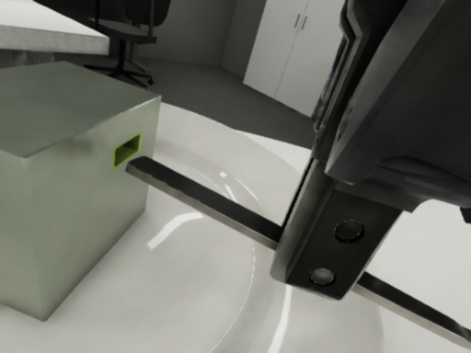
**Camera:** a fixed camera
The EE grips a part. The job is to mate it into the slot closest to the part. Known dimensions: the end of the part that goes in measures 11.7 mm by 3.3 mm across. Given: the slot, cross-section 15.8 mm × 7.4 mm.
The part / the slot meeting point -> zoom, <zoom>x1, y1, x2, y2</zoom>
<zoom>10, 70, 240, 300</zoom>
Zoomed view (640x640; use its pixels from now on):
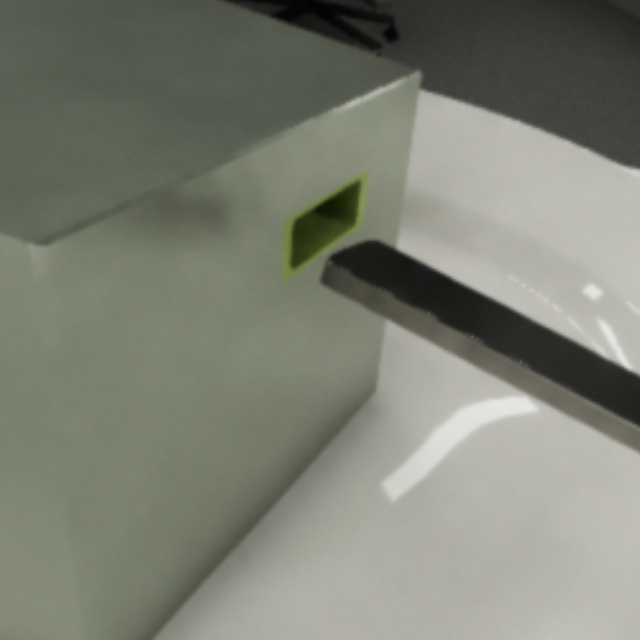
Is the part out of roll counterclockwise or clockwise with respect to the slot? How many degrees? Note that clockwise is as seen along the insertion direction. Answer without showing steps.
Clockwise, 10°
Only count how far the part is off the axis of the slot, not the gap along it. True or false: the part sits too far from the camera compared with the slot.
False
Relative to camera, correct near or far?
Far
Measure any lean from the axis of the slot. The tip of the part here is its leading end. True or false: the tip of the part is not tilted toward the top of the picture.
False
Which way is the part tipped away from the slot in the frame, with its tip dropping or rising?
rising
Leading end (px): [345, 258]
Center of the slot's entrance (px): [327, 223]
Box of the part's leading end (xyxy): [313, 236, 374, 281]
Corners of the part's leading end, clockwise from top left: [320, 258], [374, 236], [367, 258], [313, 281]
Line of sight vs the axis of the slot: 65°
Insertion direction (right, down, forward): [-0.94, -0.35, 0.05]
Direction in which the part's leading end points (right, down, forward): [-0.89, -0.46, 0.06]
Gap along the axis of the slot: 7.9 mm
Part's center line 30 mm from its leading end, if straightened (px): [585, 347]
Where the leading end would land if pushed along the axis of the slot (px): [283, 235]
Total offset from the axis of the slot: 9.8 mm
